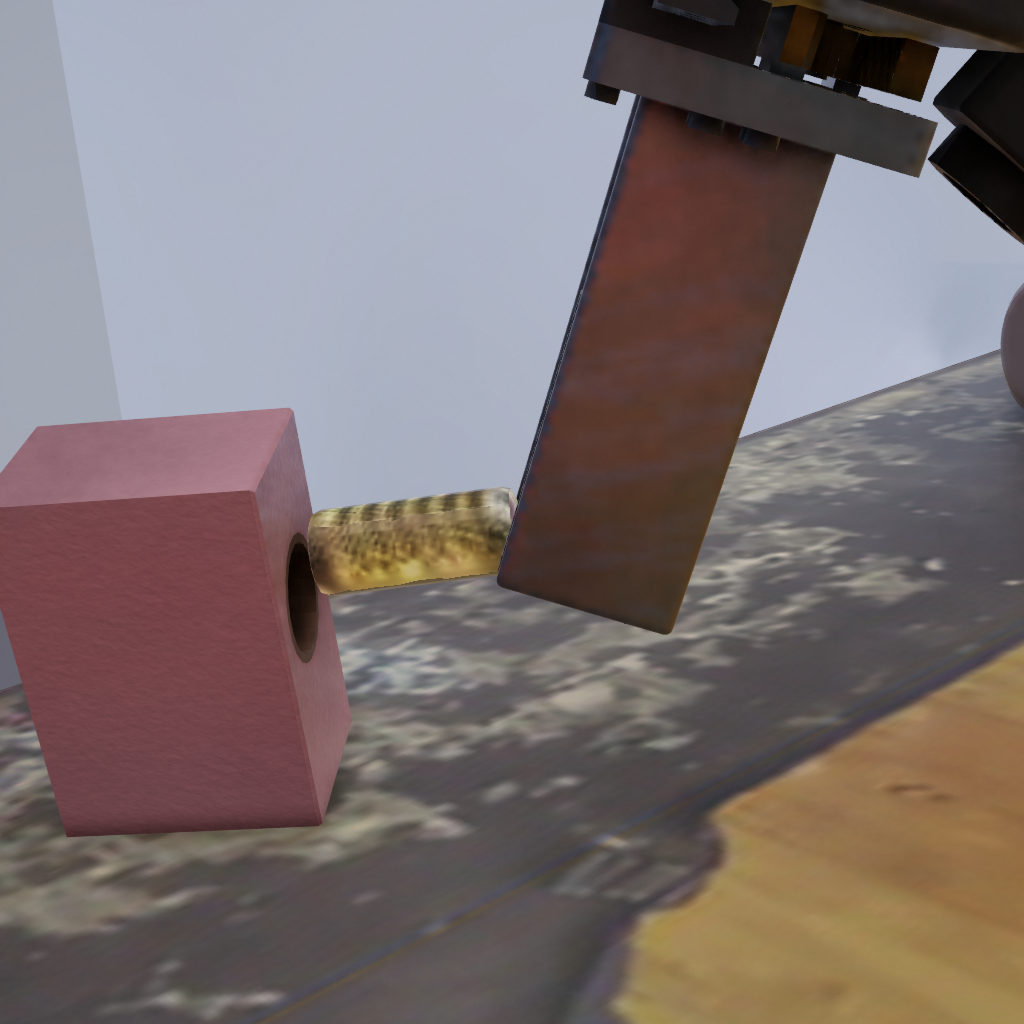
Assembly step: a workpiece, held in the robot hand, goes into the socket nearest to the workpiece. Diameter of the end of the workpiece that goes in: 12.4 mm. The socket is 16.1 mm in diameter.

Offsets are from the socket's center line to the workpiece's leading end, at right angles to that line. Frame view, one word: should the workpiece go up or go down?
down
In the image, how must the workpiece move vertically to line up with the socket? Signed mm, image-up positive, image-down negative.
-6 mm
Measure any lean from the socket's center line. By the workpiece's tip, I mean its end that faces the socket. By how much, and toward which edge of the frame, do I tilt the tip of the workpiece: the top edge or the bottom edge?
4° toward the top edge
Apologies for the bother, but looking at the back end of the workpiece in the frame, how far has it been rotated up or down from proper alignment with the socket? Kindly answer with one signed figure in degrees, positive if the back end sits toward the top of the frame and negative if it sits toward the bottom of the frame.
+4°
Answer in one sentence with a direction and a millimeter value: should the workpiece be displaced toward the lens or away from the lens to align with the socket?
It should be displaced 2 mm away from the lens.
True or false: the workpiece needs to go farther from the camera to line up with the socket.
True
